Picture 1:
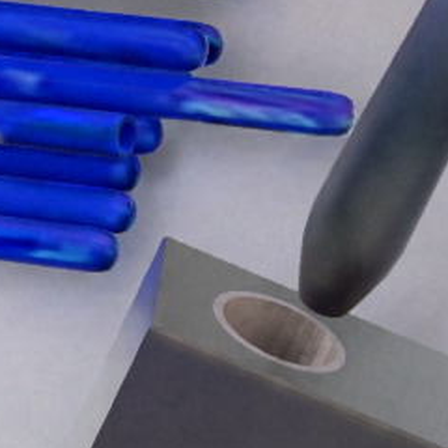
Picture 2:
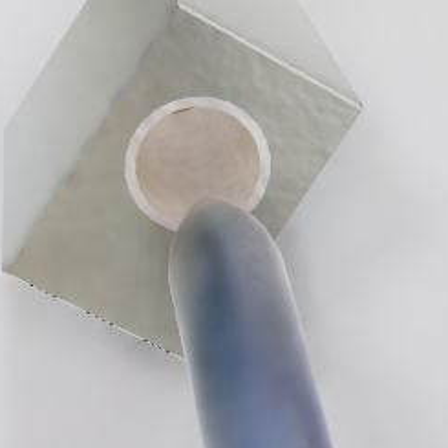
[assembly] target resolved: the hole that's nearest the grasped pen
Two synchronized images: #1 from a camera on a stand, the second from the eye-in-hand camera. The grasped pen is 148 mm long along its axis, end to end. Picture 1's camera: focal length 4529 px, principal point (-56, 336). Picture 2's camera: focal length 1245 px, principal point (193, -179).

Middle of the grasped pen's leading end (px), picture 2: (212, 218)

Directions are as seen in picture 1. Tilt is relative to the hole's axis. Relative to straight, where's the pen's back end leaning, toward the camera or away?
It's leaning toward the camera.
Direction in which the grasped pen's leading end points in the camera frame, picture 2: [-0.12, -0.21, 0.97]
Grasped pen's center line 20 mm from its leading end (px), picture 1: (386, 175)
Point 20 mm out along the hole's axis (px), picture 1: (345, 197)
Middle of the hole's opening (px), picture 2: (198, 166)
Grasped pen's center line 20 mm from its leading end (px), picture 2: (236, 315)

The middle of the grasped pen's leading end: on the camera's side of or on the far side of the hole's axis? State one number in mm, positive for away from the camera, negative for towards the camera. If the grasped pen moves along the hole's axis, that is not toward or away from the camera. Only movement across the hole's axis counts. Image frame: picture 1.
4.3

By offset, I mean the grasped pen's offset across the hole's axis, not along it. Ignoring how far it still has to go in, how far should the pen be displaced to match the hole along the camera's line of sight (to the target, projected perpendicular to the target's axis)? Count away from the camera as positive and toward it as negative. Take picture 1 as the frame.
-4.3 mm
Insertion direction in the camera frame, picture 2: [-0.14, -0.22, 0.97]

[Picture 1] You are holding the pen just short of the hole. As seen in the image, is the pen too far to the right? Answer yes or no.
Yes

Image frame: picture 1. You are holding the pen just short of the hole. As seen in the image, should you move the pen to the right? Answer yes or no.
No
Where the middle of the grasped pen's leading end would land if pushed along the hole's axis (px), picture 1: (308, 330)
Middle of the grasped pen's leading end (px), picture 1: (319, 307)
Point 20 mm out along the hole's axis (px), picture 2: (225, 255)
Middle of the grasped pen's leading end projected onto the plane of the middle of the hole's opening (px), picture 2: (207, 203)
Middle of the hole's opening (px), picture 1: (279, 331)

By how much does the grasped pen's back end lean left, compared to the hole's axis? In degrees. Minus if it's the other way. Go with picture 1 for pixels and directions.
0
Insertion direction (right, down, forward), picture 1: [-0.38, 0.83, 0.42]

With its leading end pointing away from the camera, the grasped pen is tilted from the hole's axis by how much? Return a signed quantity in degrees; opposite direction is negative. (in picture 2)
1

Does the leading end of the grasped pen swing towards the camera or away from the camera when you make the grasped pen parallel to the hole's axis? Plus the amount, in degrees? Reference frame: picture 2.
1 degree towards

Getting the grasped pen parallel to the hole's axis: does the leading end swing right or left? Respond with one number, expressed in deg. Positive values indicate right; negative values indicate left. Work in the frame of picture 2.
-1
